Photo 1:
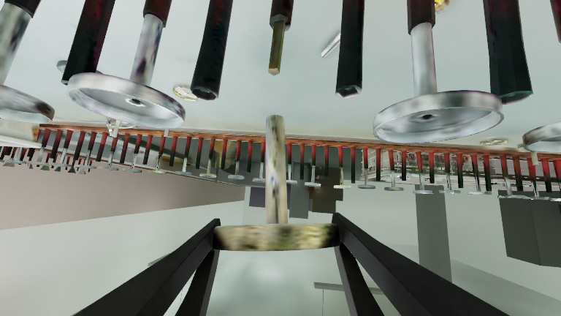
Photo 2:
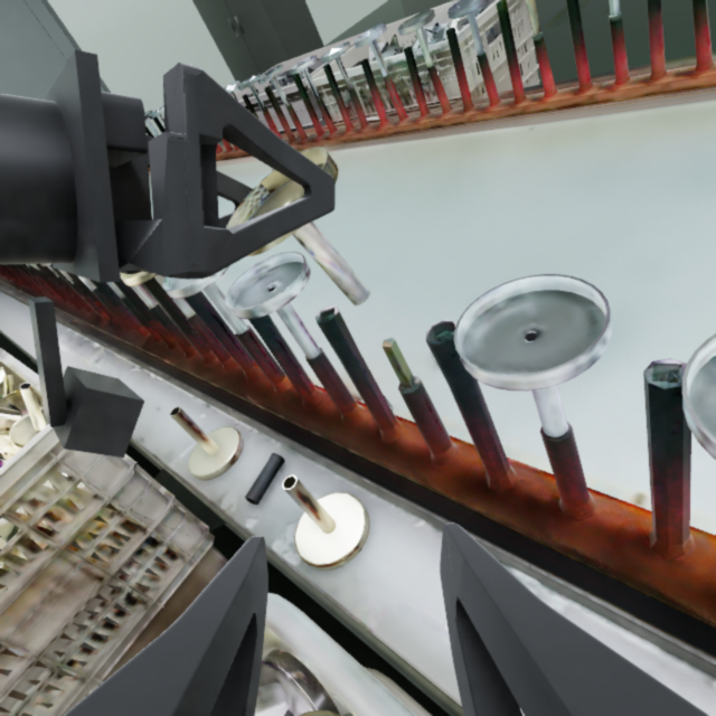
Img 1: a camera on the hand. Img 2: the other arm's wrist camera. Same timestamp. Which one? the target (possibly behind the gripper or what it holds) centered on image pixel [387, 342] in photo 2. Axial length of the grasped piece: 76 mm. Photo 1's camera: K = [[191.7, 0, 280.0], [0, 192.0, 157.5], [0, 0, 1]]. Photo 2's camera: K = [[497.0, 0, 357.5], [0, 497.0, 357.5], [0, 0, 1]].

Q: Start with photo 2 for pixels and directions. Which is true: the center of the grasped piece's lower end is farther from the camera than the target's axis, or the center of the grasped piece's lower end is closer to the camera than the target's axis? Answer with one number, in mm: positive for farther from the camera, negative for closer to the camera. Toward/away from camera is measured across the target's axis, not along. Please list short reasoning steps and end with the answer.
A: Photo 2: leading end at [361, 297], target at [387, 342]
Photo 1: leading end at [275, 119], target at [273, 72]
Let g be the gap along the axis, d the offset away from photo 2's camera, and s the offset to the right in photo 2
s ≈ -1.7 mm
In photo 2 it looks 29.7 mm out along the axis: 0.8 g + 0.6 d = 29.7
In photo 1 it looks 3.5 mm across the axis (right is positive): 0.89 d - 0.46 s = 3.5
Solving: g = 34.8 mm, d = 3.1 mm
So: +3.1
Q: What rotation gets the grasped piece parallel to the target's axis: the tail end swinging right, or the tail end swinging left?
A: Right
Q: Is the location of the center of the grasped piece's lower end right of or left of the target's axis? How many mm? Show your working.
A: Leading end at [361, 297], target at [387, 342]
Gap along the axis ≈ 35.0 mm
Pushed straight on, it lands at [384, 340]
Its miss has a component of 2.8 px left
Scale that way ≈ 1.64 px/mm
Offset = 2.8 / 1.64 = 1.7 mm
So: 1.7 mm left
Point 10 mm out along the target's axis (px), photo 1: [272, 85]
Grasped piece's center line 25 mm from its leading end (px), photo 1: [275, 154]
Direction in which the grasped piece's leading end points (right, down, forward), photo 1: [-0.02, -0.94, 0.35]
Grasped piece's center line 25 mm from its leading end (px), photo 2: [335, 267]
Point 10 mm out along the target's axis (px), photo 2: [381, 330]
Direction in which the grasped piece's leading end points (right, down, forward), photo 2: [0.56, 0.58, 0.59]
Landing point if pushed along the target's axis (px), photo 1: [278, 72]
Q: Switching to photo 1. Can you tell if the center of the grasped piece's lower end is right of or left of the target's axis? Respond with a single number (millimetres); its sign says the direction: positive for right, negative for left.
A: +3.5
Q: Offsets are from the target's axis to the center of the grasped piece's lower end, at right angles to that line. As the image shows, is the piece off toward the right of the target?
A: Yes
